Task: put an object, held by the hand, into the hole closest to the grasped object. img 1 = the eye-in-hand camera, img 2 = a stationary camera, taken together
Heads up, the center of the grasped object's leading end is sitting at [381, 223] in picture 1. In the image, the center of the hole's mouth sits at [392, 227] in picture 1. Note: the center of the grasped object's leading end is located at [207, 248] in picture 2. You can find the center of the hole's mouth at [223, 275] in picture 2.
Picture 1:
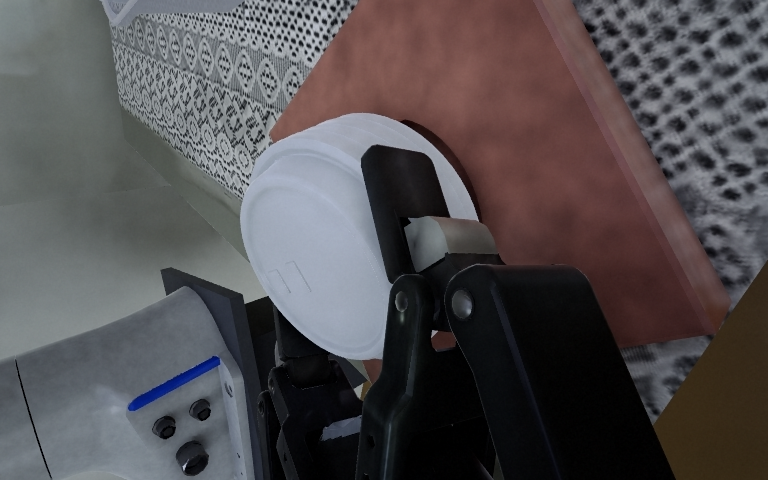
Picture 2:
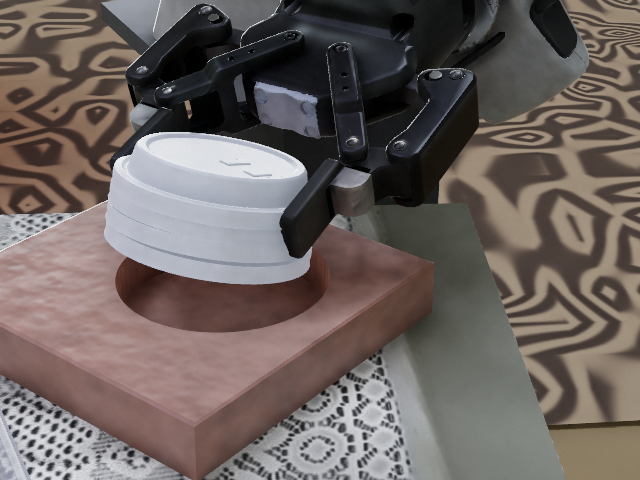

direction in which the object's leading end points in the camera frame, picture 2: [-0.18, 0.95, 0.27]

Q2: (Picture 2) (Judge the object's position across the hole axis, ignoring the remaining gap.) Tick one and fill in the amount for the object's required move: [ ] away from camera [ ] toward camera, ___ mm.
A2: Toward camera, 3.5 mm

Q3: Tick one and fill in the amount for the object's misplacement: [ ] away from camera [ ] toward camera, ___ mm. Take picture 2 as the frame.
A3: Away from camera, 3.5 mm

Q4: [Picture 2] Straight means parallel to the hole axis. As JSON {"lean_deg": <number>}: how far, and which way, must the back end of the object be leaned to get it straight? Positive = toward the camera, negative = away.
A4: {"lean_deg": 11.6}

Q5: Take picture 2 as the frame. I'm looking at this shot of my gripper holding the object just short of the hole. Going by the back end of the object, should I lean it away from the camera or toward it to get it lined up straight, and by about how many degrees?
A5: Toward the camera, 11.6°
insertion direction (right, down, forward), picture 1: [0.72, -0.22, 0.66]
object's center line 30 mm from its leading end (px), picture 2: [219, 176]

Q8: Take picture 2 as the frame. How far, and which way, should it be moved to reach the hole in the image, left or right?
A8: 5.8 mm right

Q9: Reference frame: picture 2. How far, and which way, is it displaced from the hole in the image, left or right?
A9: 5.8 mm left

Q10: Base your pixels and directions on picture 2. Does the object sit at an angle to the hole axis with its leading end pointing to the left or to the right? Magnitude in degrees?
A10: left, 11.1 degrees

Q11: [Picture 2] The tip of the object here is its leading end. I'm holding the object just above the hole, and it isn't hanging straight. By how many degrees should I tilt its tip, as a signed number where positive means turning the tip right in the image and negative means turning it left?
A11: 11.1°
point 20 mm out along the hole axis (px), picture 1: [355, 238]
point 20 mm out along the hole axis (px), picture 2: [221, 230]
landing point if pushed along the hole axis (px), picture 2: [208, 271]
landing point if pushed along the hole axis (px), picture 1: [401, 217]
